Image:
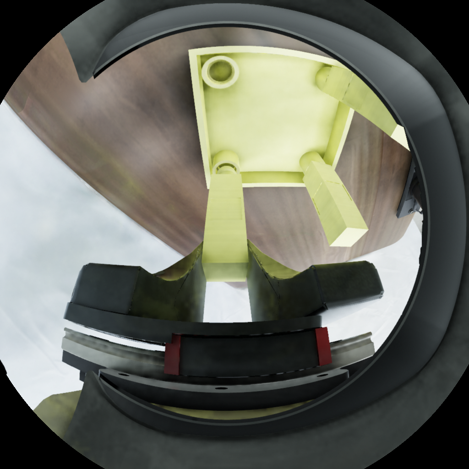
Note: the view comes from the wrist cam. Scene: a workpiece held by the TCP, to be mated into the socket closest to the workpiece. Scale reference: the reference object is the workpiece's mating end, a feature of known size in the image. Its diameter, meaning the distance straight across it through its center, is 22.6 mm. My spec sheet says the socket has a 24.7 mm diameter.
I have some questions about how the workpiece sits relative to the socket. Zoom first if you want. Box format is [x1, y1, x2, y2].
[170, 130, 270, 230]
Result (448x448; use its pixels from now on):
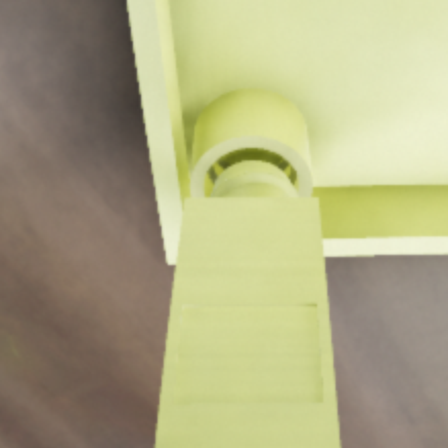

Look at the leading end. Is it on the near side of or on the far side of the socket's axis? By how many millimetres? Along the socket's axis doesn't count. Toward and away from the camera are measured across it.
near side, 0.4 mm

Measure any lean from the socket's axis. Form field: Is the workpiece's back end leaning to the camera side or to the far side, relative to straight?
The back end leans 3° to the camera side.

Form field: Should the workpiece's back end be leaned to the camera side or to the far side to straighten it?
The back end should be leaned 3° to the far side.

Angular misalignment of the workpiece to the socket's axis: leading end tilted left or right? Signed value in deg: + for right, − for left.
1
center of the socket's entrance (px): (251, 187)
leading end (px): (252, 192)
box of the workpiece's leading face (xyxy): [212, 158, 292, 225]
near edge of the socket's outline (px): (250, 147)
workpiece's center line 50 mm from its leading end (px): (250, 320)
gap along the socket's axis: 3.0 mm
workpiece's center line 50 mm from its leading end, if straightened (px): (254, 330)
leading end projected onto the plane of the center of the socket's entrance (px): (252, 186)
